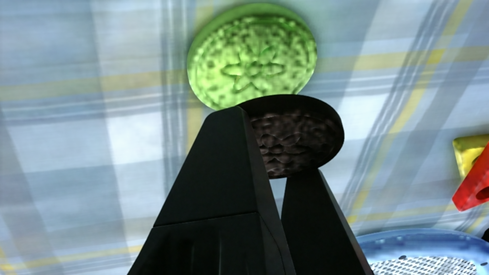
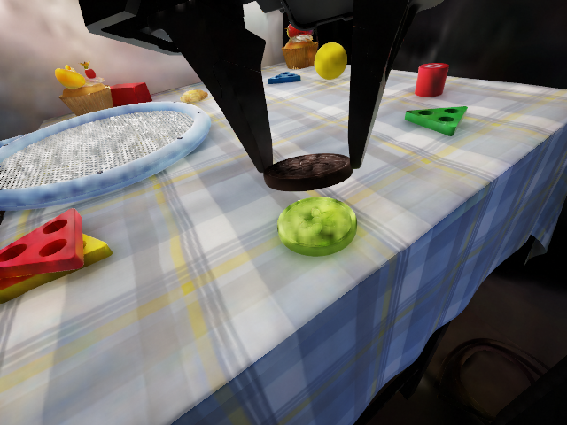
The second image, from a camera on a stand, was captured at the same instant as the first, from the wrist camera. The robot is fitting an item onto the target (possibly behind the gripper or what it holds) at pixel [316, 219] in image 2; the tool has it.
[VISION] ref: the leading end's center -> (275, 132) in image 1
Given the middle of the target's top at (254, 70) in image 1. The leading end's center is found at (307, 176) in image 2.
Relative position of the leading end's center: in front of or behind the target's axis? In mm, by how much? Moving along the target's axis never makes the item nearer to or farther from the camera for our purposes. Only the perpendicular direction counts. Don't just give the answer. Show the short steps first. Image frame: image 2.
Image 2: leading end at (307, 176), target at (316, 219)
Image 1: leading end at (275, 132), target at (254, 70)
Let g be the gap along the axis, d the offset away from image 2's camera, and s the offset to the right in image 2
s ≈ -3.1 mm
In image 2 it looks 21.2 mm out along the axis: 0.77 g + 0.64 d + 0.01 s = 21.2
In image 1 it looks 0.0 mm across the axis (right is positive): -0.81 d - 0.59 s = 0.0
Solving: g = 25.7 mm, d = 2.3 mm
=> behind, 2.3 mm
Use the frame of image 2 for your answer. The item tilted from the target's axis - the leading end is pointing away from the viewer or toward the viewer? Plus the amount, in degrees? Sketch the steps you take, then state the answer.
If it were straight, the item would be seen about 59° from end-on
It's seen about 71° from end-on
Its rear end leans 71 - 59 = 12° away from the viewer, so its leading end points toward the viewer
=> toward, 12°
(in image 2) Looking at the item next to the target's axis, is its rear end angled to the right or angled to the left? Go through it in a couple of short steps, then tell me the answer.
Leading end at (307, 176)
10 mm back along its center line: (305, 157)
If it were straight, that would be at (306, 158)
The difference has a component of 1.6 px to the left
At about 2.1 px/mm, that's 1.6 / 2.1 = 0.8 mm
Its rear end leans asin(0.8 / 10) = 5° that way, so its leading end points to the right
=> left
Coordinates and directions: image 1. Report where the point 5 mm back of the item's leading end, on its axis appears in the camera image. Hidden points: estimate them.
(277, 147)
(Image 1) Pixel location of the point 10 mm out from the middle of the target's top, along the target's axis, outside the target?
(261, 89)
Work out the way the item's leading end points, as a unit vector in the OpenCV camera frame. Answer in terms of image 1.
[-0.12, -0.86, 0.49]
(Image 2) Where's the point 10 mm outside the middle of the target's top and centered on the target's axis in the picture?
(315, 204)
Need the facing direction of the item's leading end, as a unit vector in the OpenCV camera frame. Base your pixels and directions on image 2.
[0.17, 0.89, 0.43]
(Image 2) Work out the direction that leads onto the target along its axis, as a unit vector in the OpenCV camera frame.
[0.11, 0.78, 0.61]
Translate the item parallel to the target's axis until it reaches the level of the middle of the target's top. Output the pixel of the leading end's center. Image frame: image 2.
(310, 216)
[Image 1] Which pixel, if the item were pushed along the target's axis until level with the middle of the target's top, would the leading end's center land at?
(257, 78)
